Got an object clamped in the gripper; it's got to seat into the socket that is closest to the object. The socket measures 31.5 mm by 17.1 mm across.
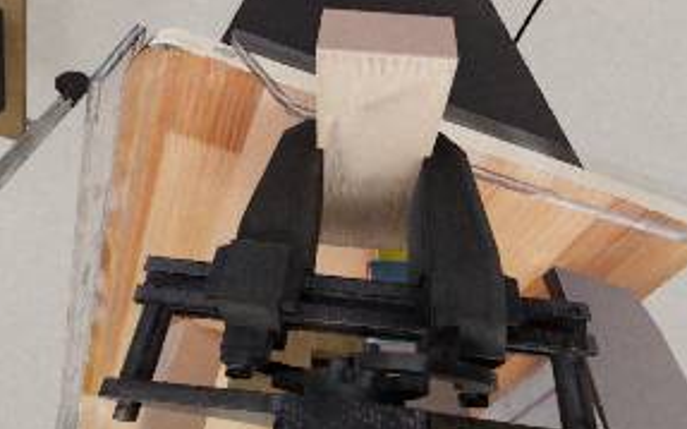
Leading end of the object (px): (361, 230)
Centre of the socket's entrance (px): (343, 371)
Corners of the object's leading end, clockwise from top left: (323, 208), (402, 214), (403, 253), (318, 245)
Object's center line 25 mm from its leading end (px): (366, 192)
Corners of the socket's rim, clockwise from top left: (311, 348), (378, 353), (378, 394), (307, 390)
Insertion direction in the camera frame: [-0.01, 0.70, 0.71]
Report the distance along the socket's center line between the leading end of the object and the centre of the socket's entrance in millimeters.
Unclear when looking along the axis: roughly 87 to 113 mm. A side view would help.
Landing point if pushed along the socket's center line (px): (354, 322)
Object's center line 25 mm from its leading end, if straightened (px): (365, 190)
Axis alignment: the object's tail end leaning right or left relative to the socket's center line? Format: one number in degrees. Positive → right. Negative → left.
+0.8
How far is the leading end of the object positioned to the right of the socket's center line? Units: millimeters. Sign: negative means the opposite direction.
+3.2
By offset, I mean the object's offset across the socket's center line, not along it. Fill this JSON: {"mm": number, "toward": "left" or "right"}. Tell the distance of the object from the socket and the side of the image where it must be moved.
{"mm": 3.2, "toward": "left"}
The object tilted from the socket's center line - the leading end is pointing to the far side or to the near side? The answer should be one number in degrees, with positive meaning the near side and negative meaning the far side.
-1.5
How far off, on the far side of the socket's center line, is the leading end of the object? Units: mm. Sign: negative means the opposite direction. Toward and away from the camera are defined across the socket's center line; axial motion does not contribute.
+21.7
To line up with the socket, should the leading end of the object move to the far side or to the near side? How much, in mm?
Near side, 21.7 mm
